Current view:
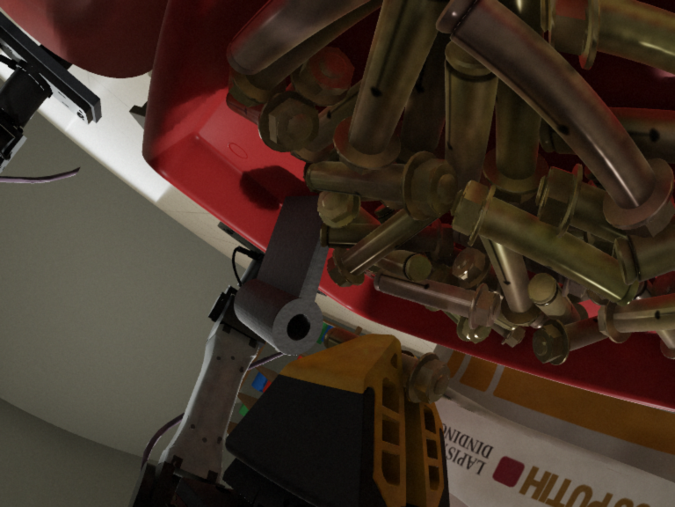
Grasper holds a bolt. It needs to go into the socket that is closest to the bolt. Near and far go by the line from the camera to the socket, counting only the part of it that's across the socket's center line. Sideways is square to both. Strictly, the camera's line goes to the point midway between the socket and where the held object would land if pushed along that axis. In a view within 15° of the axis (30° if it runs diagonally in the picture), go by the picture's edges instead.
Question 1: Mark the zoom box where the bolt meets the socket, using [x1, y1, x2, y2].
[250, 270, 360, 380]
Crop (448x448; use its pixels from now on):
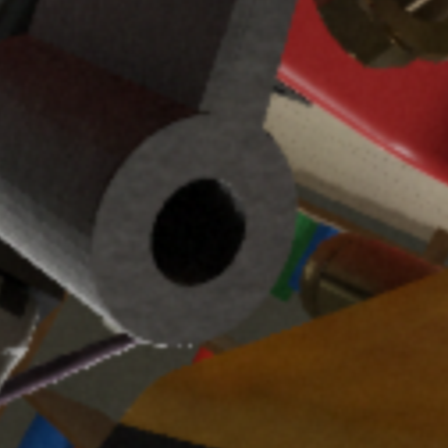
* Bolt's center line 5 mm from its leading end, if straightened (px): (362, 291)
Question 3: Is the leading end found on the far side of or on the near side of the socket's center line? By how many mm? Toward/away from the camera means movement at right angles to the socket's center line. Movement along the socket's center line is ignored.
Near side, 4.2 mm
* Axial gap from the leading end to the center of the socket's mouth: 30.9 mm
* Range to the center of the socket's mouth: 17.6 cm
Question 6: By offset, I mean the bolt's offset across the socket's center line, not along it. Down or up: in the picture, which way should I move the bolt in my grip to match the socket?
down
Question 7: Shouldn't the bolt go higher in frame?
No
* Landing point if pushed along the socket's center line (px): (189, 199)
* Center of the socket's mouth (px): (199, 232)
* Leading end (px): (334, 277)
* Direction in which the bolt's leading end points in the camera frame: [-0.63, -0.09, 0.77]
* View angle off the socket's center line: 38°
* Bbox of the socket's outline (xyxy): [150, 178, 245, 286]
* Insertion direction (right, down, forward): [-0.63, -0.13, 0.77]
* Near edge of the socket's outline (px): (159, 210)
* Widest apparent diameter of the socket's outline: 113 px
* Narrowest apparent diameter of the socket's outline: 89 px
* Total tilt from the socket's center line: 2°
